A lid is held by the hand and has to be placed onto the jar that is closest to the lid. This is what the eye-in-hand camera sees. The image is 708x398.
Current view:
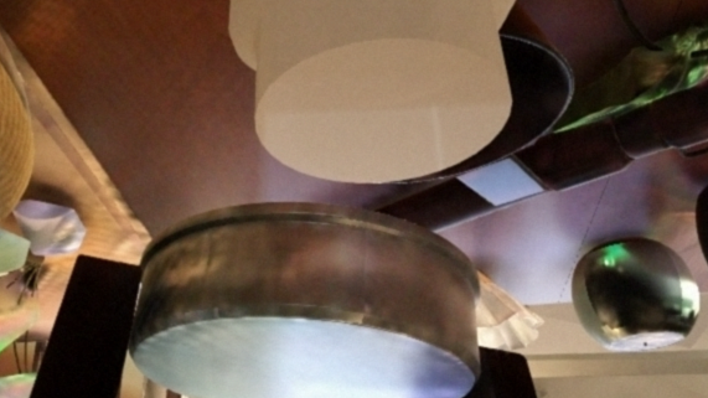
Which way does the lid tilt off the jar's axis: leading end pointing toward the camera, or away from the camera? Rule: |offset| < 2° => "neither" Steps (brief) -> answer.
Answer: If it were straight, the lid would be seen about 71° from end-on
It's seen about 67° from end-on
Its back end leans 71 - 67 = 4° toward the camera, so its leading end points away from the camera
So: Away
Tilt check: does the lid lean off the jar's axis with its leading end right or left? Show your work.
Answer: Leading end at [307, 287]
10 mm back along its center line: [301, 362]
If it were straight, that would be at [307, 364]
The difference has a component of 5.6 px left
At about 8.07 px/mm, that's 5.6 / 8.07 = 0.7 mm
Its back end leans asin(0.7 / 10) = 4° that way, so its leading end points right
So: Right
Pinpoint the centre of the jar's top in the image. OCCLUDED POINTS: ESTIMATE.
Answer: [380, 123]
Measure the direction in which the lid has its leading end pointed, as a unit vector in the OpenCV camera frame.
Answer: [0.08, -0.84, 0.54]
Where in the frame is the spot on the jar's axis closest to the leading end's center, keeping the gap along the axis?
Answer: [392, 285]
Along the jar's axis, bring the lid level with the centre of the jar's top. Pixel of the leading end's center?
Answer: [305, 125]
